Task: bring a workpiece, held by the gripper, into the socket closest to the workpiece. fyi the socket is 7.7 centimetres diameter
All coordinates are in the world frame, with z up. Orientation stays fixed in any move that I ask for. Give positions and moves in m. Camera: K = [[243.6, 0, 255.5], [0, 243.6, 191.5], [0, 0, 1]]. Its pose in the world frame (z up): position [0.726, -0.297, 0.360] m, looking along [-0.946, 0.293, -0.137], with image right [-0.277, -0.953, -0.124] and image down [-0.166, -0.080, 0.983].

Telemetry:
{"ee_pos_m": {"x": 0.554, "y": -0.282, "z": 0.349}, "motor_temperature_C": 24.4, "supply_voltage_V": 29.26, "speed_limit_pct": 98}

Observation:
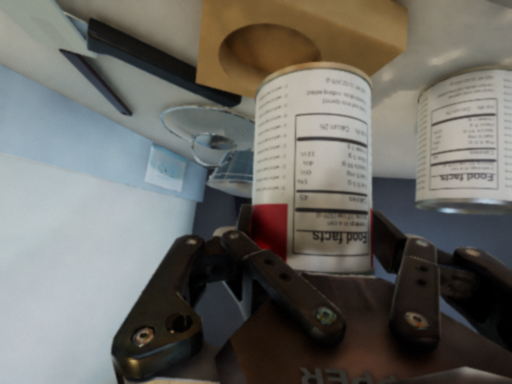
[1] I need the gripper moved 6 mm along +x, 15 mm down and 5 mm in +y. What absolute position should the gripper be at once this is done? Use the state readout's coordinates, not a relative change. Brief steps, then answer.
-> Now at {"x": 0.554, "y": -0.282, "z": 0.349}
Move by {"x": 0.006, "y": 0.005, "z": -0.015}
x: 0.554 + 0.006 = 0.560
y: -0.282 + 0.005 = -0.277
z: 0.349 - 0.015 = 0.334
Answer: {"x": 0.560, "y": -0.277, "z": 0.334}
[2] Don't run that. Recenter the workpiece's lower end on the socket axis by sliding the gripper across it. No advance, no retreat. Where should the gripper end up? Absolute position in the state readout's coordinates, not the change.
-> {"x": 0.550, "y": -0.249, "z": 0.349}
